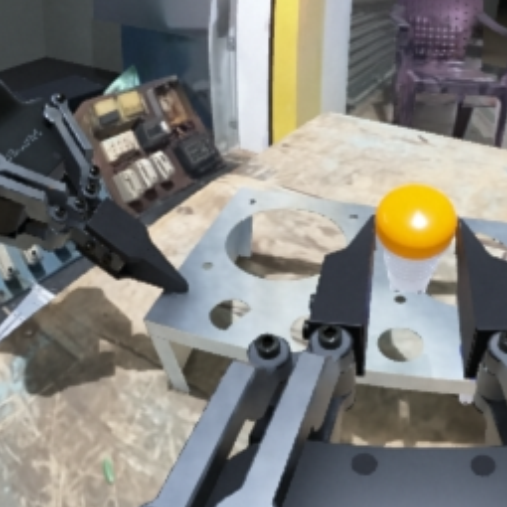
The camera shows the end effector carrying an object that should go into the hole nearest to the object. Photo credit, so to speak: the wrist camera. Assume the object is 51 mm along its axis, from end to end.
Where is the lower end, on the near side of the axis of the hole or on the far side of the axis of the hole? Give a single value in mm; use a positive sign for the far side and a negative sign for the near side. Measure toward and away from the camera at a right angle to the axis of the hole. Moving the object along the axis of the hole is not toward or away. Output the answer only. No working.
4.0
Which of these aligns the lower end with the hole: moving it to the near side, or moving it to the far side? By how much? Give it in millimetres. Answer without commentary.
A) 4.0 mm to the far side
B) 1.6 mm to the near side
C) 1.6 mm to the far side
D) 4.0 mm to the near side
D
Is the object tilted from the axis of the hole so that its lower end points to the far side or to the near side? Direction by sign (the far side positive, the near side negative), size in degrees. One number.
20
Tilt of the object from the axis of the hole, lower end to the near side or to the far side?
far side
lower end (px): [408, 282]
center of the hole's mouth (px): [400, 344]
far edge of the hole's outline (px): [402, 327]
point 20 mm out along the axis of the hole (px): [404, 314]
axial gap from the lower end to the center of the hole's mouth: 35.1 mm
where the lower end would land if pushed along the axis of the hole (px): [400, 337]
